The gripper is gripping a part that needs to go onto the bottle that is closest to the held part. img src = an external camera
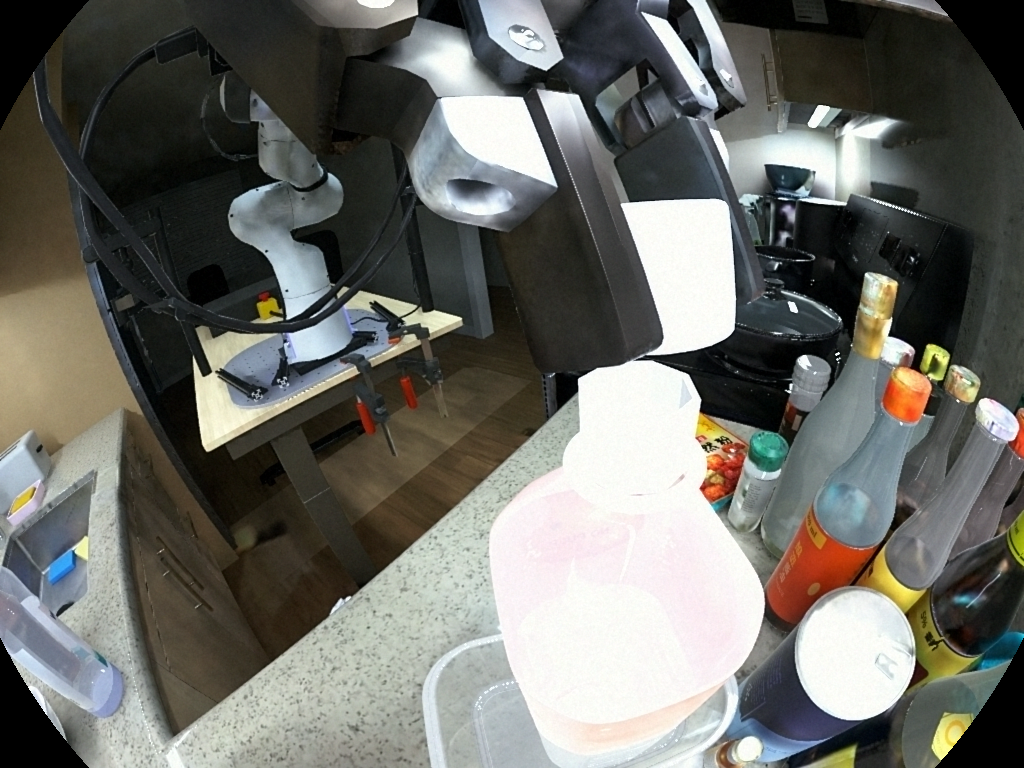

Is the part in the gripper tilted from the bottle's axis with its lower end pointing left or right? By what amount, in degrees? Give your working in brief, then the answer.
Lower end at (648, 325)
20 mm back along its center line: (640, 214)
If it were straight, that would be at (647, 214)
The difference has a component of 6.9 px left
At about 5.89 px/mm, that's 6.9 / 5.89 = 1.2 mm
Its top leans asin(1.2 / 20) = 3° that way, so its lower end points right
=> right, 3°
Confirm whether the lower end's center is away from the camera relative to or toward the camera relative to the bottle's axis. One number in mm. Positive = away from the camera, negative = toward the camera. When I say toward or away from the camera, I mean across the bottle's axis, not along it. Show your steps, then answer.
Lower end at (648, 325), bottle at (637, 388)
Gap along the axis ≈ 14.0 mm
Pushed straight on, it lands at (645, 391)
Its miss has a component of 2.2 px toward the camera
Scale that way ≈ 2.61 px/mm
Offset = 2.2 / 2.61 = 0.8 mm
=> -0.8
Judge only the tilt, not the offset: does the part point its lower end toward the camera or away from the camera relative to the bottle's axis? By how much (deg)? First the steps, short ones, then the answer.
If it were straight, the part would be seen about 68° from end-on
It's seen about 73° from end-on
Its top leans 73 - 68 = 5° away from the camera, so its lower end points toward the camera
=> toward, 5°
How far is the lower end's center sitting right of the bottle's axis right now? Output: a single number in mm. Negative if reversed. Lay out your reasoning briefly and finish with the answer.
Lower end at (648, 325), bottle at (637, 388)
Gap along the axis ≈ 14.0 mm
Pushed straight on, it lands at (645, 391)
Its miss has a component of 8.0 px right
Scale that way ≈ 4.94 px/mm
Offset = 8.0 / 4.94 = 1.6 mm
=> +1.6
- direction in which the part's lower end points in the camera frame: [0.15, 0.90, 0.40]
